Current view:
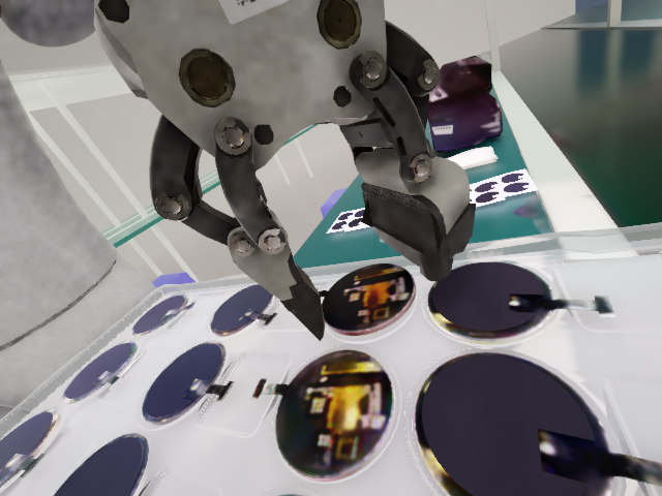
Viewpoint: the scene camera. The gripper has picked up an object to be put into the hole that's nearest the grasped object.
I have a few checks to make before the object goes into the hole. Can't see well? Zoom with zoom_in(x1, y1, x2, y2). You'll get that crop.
zoom_in(260, 190, 440, 370)
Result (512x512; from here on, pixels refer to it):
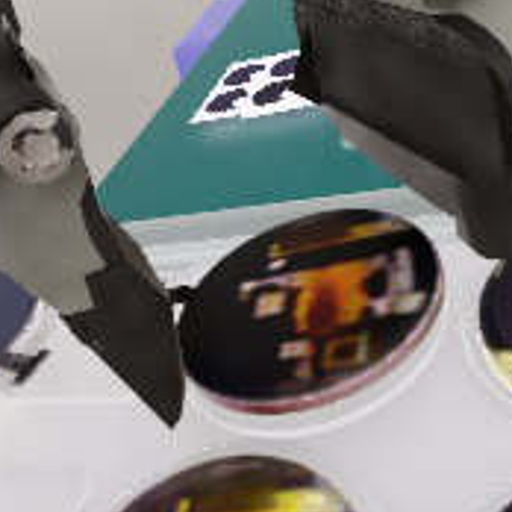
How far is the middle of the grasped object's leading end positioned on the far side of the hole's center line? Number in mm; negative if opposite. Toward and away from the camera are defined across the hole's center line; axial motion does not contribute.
-6.1
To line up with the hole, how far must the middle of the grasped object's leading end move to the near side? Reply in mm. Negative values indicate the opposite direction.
-6.1
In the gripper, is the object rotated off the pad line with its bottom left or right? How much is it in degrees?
Unclear from this view: probably between 17° left and 12° right. I'd look again from closer, or from another side.
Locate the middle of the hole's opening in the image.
[304, 317]
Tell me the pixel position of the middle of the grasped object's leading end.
[307, 307]
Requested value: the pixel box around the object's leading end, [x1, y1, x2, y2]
[181, 220, 447, 417]
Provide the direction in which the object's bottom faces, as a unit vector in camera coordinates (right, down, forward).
[0.40, 0.81, 0.43]
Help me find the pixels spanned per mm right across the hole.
5.7
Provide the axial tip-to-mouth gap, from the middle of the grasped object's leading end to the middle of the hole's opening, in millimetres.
6.6 mm
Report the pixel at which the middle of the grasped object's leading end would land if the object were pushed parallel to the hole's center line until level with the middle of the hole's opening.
[319, 336]
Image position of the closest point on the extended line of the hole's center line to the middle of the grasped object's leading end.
[292, 289]
